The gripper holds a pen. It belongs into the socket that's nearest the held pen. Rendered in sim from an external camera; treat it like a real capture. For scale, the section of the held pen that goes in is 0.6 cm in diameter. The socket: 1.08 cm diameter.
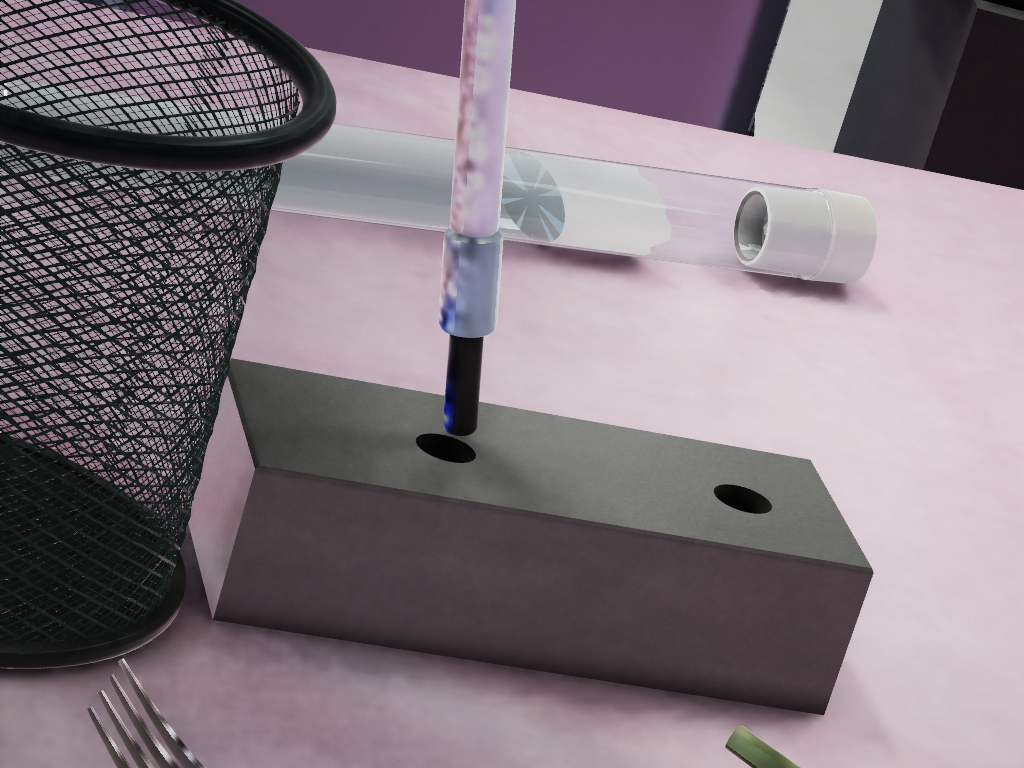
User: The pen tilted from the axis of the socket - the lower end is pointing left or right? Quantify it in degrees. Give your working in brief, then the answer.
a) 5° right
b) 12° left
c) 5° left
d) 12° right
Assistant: Lower end at (459, 431)
50 mm back along its center line: (479, 160)
If it were straight, that would be at (537, 171)
The difference has a component of 59.3 px left
At about 5.89 px/mm, that's 59.3 / 5.89 = 10.1 mm
Its top leans asin(10.1 / 50) = 12° that way, so its lower end points right
Answer: d

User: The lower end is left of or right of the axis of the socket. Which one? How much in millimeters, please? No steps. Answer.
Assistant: right, 1.5 mm

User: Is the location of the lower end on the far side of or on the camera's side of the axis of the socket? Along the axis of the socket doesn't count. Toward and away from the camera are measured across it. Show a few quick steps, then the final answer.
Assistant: Lower end at (459, 431), socket at (445, 448)
Gap along the axis ≈ 1.9 mm
Pushed straight in, it lands at (456, 441)
Its miss has a component of 9.9 px away from the camera
Scale that way ≈ 2.25 px/mm
Offset = 9.9 / 2.25 = 4.4 mm
Answer: far side

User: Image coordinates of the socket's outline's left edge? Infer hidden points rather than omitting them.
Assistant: (415, 439)

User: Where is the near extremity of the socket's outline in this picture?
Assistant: (442, 460)

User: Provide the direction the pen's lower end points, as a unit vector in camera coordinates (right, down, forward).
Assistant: [-0.07, 0.93, 0.37]

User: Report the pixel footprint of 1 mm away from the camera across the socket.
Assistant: 2.3

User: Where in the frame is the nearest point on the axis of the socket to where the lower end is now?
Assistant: (448, 438)
